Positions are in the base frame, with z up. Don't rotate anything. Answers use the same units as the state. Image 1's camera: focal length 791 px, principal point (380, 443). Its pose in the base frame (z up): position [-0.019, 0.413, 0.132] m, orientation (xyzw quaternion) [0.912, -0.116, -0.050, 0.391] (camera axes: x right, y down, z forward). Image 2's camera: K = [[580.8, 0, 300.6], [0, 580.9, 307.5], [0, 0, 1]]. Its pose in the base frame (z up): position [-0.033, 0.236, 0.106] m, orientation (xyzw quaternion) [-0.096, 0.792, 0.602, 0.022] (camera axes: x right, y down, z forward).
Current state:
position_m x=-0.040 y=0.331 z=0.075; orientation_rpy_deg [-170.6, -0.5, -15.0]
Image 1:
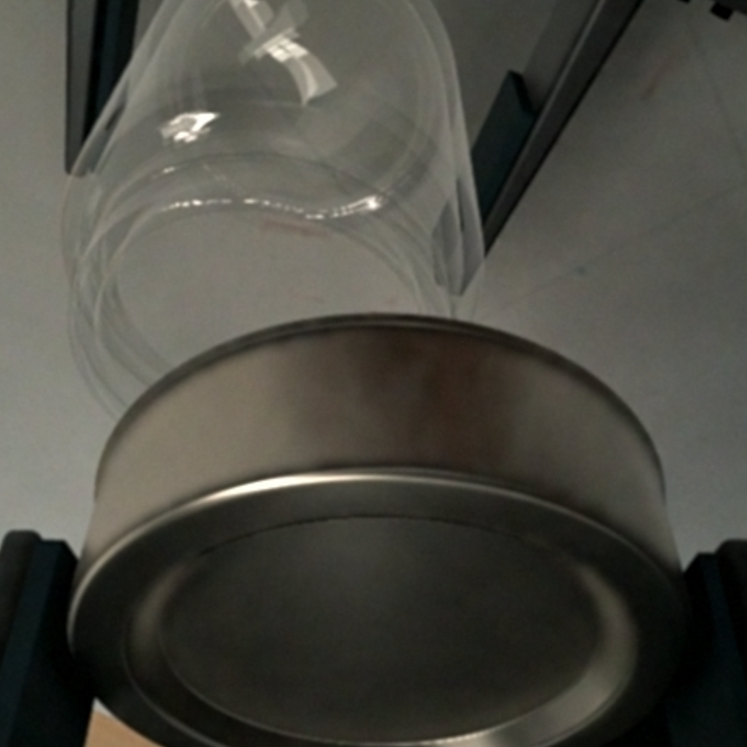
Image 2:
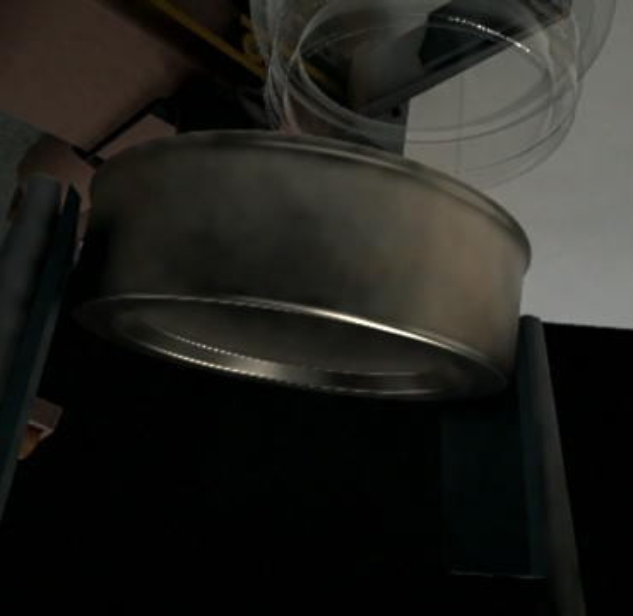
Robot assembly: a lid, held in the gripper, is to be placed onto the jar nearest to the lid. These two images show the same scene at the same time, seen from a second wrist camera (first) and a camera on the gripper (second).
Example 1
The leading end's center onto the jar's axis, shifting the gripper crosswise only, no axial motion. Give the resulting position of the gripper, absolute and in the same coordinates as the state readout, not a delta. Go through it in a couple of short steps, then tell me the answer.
Now at x=-0.040 y=0.331 z=0.075
Move by x=-0.018 y=0.007 z=0.000
x: -0.040 - 0.018 = -0.058
y: 0.331 + 0.007 = 0.338
z: 0.075 + 0.000 = 0.075
Final answer: x=-0.058 y=0.338 z=0.075
